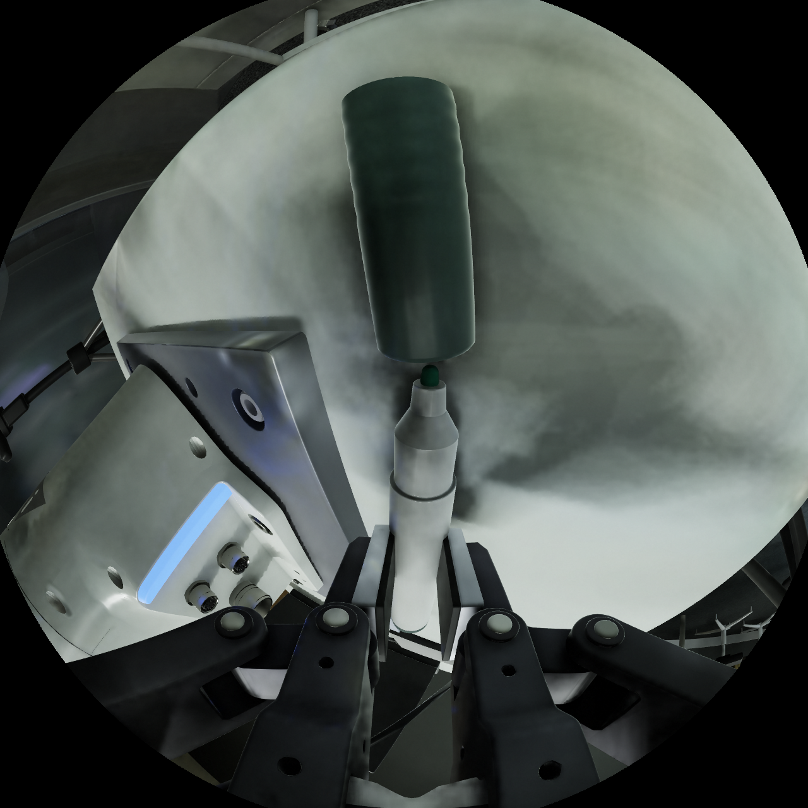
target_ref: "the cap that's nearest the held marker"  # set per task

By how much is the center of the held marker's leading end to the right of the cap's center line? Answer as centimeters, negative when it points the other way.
0.0
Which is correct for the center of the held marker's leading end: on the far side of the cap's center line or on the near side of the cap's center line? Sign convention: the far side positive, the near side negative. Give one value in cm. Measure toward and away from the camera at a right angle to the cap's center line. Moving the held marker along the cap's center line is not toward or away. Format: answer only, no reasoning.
0.7
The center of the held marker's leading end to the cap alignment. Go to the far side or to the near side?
Near side
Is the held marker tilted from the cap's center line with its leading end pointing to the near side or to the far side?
Far side
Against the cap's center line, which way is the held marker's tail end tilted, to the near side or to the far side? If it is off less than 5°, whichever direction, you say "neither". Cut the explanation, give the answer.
Near side
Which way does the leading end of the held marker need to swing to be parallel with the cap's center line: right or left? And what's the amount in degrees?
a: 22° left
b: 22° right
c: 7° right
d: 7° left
d
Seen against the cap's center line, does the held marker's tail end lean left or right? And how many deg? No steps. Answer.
Left, 7°
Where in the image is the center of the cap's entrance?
(426, 341)
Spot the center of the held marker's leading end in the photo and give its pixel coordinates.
(430, 365)
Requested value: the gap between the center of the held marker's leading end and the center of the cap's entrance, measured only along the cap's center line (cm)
0.8 cm
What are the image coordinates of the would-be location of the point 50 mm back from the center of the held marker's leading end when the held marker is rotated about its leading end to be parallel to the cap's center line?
(439, 507)
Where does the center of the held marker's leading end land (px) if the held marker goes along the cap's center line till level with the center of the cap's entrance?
(427, 328)
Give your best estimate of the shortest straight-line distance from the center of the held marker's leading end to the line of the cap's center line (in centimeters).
0.7 cm
